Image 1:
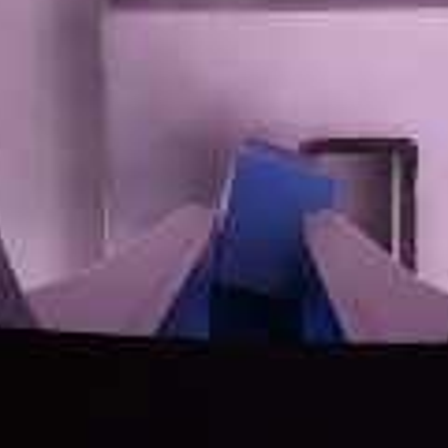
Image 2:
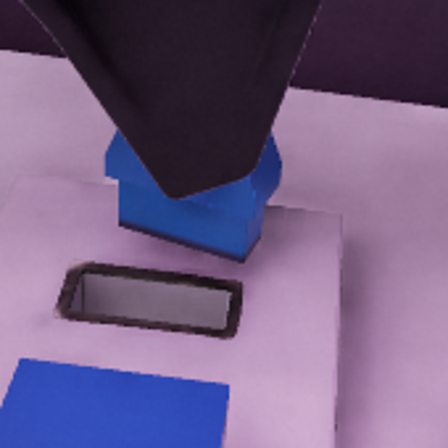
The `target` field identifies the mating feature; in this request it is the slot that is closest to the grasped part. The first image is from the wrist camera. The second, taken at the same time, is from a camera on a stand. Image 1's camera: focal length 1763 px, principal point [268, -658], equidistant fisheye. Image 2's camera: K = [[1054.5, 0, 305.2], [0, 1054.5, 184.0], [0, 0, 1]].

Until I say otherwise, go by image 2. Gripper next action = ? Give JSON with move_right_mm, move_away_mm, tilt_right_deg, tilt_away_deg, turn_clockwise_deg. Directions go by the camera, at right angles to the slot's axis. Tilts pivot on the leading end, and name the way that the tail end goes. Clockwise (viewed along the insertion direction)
{"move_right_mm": -4.5, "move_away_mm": -9.7, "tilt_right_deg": 0, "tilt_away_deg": -1, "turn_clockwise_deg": -16}
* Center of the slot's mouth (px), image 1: [357, 248]
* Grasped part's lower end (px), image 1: [254, 232]
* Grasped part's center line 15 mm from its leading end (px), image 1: [252, 290]
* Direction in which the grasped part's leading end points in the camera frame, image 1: [0.00, 0.14, 0.99]
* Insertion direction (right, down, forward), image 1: [-0.02, 0.14, 0.99]
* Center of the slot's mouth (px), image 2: [151, 298]
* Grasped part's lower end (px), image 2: [189, 232]
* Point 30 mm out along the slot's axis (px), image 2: [161, 104]
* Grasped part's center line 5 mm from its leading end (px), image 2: [191, 202]
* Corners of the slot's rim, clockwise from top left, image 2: [81, 268], [232, 287], [225, 330], [66, 310]
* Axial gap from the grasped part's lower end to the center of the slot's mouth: 0.38 cm
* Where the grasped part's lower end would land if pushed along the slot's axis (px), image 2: [188, 253]
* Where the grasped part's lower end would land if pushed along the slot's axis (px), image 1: [254, 218]
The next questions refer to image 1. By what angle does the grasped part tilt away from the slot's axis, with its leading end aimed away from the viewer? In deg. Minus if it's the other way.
0
